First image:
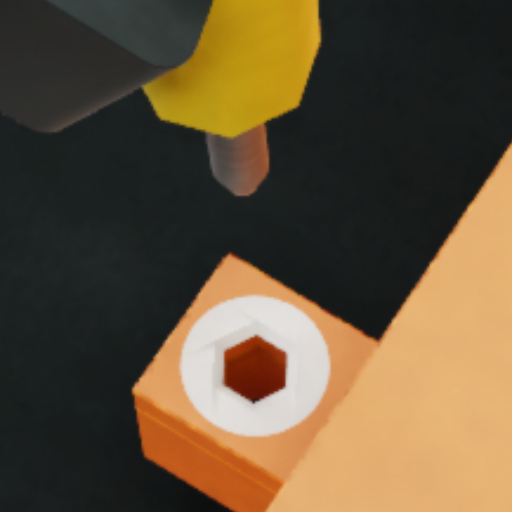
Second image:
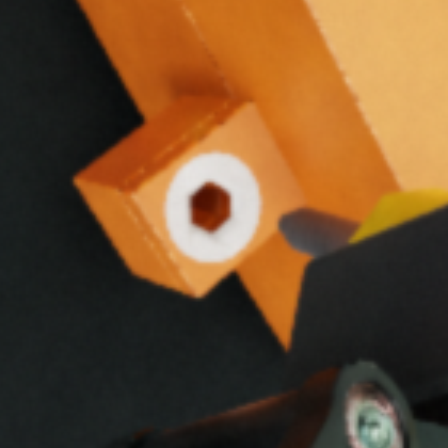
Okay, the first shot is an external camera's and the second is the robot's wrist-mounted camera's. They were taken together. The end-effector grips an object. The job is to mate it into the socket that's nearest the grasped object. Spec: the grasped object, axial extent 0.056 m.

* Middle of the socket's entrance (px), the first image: (254, 365)
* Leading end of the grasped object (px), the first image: (243, 185)
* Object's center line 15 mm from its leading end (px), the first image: (231, 101)
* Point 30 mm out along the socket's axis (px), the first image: (254, 243)
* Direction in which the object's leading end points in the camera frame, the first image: [0.01, 0.27, 0.96]
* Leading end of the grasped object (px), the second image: (285, 223)
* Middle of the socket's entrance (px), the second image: (213, 208)
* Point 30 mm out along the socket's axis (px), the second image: (343, 236)
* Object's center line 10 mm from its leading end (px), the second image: (334, 239)
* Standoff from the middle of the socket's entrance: 27.7 mm
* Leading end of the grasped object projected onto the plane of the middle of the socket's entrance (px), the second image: (172, 197)
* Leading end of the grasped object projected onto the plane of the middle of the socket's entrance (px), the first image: (245, 304)

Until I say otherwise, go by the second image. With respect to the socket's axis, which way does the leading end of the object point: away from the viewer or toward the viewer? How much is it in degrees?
2° away

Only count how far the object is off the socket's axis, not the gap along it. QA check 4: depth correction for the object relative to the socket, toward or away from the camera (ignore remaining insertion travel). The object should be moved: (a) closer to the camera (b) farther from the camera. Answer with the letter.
b

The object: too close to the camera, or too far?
Too close

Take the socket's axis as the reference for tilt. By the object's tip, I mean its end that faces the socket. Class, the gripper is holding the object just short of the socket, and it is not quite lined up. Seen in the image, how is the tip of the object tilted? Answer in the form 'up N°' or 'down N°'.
up 3°

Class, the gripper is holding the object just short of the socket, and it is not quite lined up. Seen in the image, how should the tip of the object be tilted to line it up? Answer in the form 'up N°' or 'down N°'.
down 3°

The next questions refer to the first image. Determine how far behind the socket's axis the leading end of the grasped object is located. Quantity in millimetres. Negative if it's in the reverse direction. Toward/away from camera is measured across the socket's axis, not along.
6.6

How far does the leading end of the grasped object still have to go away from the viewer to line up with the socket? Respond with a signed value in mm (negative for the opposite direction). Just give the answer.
-6.6

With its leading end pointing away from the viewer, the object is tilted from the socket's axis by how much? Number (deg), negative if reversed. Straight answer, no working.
-1
